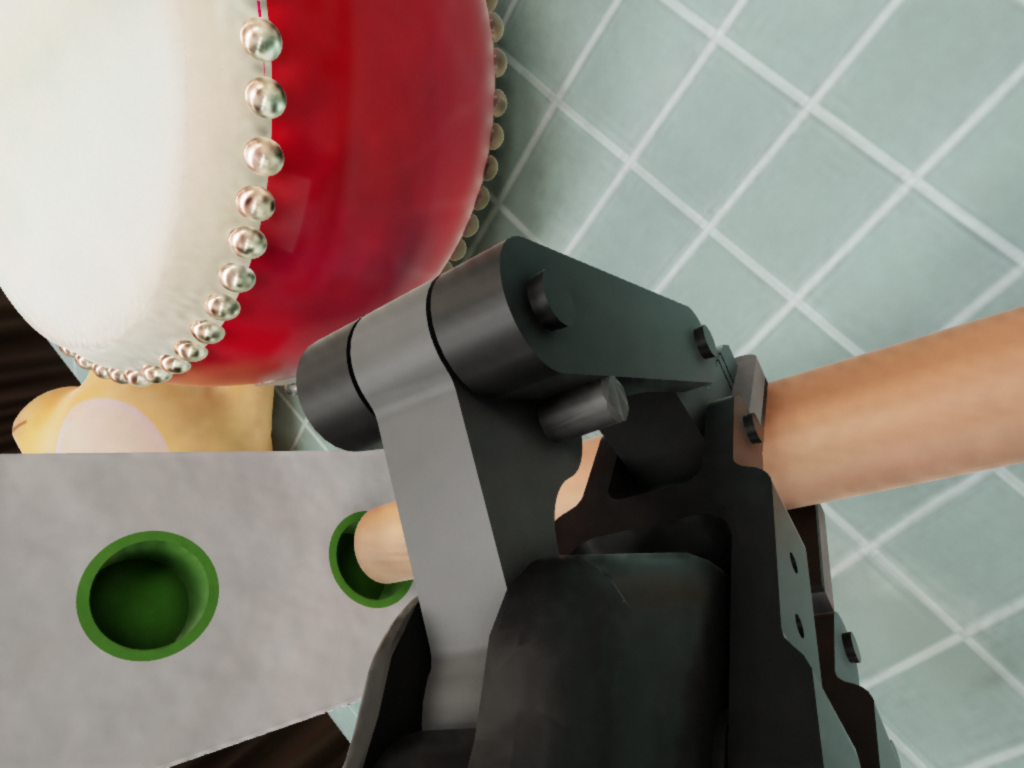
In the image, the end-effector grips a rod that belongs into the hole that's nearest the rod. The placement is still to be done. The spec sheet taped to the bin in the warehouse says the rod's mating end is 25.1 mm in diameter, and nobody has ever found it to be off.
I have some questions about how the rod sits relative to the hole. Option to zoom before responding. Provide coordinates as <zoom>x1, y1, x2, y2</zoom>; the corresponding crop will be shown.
<zoom>250, 320, 630, 700</zoom>
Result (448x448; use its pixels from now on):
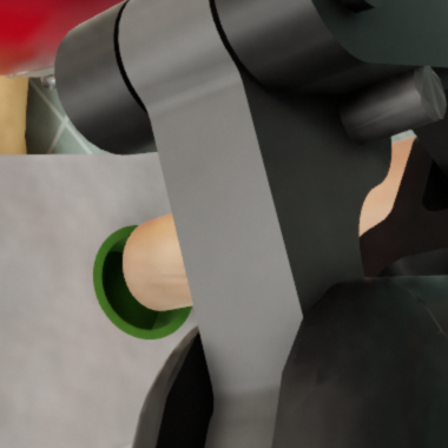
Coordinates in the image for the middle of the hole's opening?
[146, 280]
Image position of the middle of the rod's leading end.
[152, 266]
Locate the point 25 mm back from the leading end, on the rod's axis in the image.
[218, 249]
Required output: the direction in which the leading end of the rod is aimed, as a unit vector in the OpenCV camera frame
[-0.80, 0.31, 0.51]
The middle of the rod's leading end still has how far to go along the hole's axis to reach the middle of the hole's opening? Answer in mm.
4.1 mm
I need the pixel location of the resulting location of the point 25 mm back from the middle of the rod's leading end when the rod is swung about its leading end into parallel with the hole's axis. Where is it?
[203, 234]
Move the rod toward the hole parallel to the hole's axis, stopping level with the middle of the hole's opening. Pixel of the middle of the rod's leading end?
[144, 270]
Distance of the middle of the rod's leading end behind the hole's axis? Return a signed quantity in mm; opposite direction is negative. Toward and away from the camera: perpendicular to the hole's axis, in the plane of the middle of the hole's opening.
1.0
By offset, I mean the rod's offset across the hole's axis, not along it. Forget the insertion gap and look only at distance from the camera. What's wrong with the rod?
Too far from the camera.
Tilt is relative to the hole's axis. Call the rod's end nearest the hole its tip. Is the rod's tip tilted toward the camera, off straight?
Yes.
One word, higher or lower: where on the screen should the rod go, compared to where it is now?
lower
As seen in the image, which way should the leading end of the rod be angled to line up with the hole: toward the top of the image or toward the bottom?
bottom
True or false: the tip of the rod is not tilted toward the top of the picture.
False
